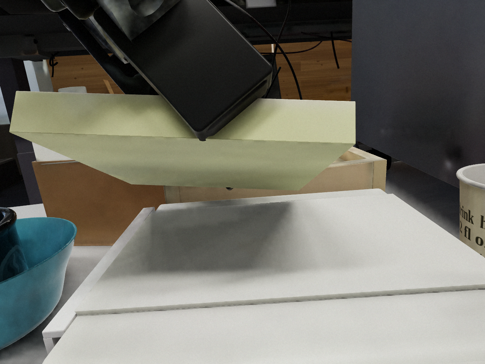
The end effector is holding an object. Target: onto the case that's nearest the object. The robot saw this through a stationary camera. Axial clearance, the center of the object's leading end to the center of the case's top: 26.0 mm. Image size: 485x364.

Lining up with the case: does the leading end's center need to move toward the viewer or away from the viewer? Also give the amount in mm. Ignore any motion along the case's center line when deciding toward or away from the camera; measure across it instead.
away, 3.6 mm

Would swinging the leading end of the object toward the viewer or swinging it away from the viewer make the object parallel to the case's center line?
away

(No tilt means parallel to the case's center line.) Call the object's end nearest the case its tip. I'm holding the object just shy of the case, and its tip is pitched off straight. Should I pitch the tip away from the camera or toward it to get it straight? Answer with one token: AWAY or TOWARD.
AWAY

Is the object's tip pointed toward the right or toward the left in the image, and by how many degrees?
Toward the left, 7°

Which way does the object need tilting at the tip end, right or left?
Right

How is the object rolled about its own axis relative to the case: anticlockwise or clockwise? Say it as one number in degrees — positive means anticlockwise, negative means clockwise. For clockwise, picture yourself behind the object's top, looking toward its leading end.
0

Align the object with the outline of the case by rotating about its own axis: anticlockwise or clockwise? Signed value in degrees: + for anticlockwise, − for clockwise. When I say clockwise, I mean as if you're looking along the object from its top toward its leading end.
0

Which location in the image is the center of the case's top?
(270, 232)

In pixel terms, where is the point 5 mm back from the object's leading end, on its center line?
(204, 157)

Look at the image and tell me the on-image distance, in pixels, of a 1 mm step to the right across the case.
2.7

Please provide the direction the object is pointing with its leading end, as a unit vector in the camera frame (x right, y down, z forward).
[-0.04, 0.99, -0.16]

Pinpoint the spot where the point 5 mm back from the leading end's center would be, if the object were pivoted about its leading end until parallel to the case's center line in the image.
(201, 156)

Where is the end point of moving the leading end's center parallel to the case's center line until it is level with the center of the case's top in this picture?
(211, 241)
